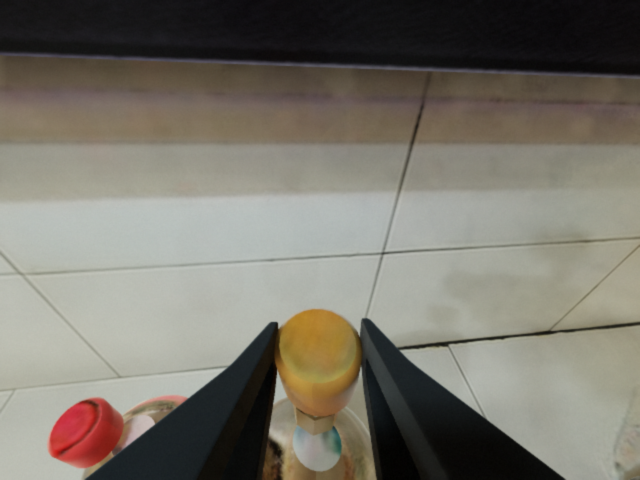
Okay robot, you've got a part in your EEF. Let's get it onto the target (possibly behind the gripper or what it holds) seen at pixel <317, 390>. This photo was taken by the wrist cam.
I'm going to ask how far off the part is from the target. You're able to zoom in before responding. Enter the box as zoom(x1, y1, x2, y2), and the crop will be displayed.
zoom(240, 310, 410, 480)
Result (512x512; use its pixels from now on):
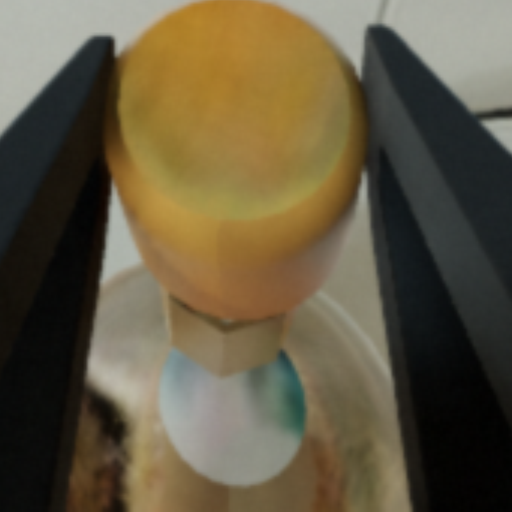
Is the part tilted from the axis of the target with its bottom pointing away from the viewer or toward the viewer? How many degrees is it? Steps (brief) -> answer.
If it were straight, the part would be seen about 24° from end-on
It's seen about 21° from end-on
Its back end leans 24 - 21 = 3° toward the viewer, so its bottom points away from the viewer
=> away, 3°
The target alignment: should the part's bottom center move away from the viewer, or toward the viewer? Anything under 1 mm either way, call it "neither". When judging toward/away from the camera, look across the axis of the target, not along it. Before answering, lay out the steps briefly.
Bottom at (239, 189), target at (234, 243)
Gap along the axis ≈ 36.6 mm
Pushed straight on, it lands at (230, 281)
Its miss has a component of 38.3 px toward the viewer
Scale that way ≈ 6.06 px/mm
Offset = 38.3 / 6.06 = 6.3 mm
=> away
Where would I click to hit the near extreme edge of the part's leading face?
(226, 322)
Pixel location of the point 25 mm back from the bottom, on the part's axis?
(246, 111)
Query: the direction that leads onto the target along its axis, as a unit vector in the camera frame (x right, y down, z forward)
[-0.04, 0.76, 0.65]
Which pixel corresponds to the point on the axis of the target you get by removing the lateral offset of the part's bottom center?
(243, 147)
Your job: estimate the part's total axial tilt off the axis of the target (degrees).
3°
